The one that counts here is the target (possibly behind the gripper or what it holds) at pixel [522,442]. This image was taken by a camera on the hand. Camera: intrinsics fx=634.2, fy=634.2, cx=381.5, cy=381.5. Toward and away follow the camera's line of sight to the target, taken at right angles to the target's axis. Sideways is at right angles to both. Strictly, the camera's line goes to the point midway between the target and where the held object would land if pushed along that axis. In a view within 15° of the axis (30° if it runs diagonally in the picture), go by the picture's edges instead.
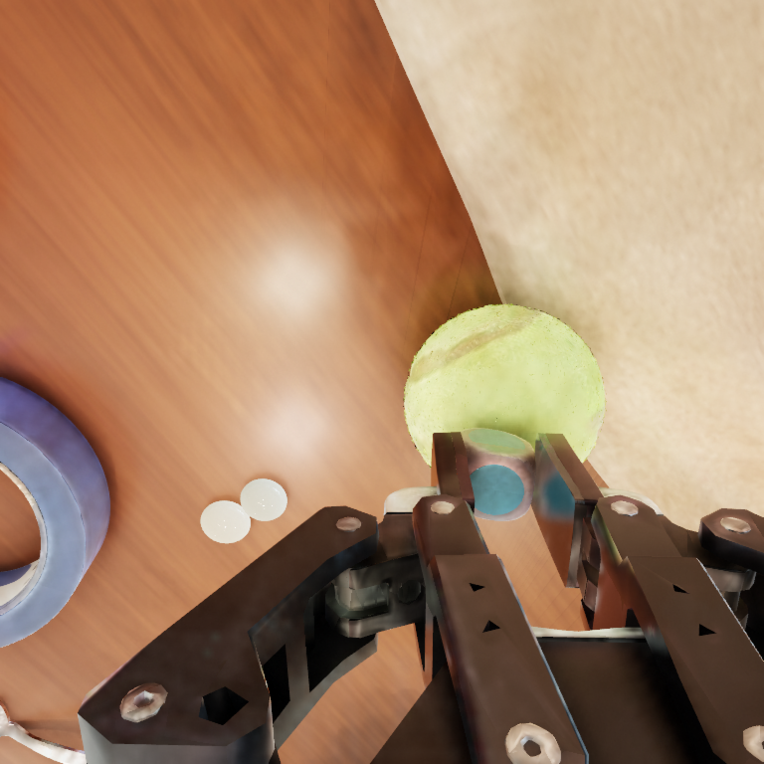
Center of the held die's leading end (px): (487, 458)
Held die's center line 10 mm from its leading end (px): (492, 471)
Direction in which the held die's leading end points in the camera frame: [0.02, -0.25, 0.97]
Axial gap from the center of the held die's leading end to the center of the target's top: 1.2 mm
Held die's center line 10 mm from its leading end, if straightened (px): (493, 475)
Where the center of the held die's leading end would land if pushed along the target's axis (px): (486, 456)
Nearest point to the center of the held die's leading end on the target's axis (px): (523, 443)
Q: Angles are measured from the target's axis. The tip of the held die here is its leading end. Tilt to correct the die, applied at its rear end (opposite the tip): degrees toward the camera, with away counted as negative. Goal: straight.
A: -6°
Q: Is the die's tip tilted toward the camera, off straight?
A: No.
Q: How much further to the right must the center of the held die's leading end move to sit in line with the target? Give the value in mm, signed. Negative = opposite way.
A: 10.9
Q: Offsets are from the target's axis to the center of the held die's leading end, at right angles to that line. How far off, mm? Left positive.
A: 10.9 mm
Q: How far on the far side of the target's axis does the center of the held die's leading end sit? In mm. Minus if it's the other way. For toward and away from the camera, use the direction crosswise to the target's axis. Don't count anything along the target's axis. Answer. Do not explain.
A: 0.1
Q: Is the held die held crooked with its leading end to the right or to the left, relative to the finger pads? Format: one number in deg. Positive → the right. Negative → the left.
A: 1
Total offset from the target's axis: 10.9 mm
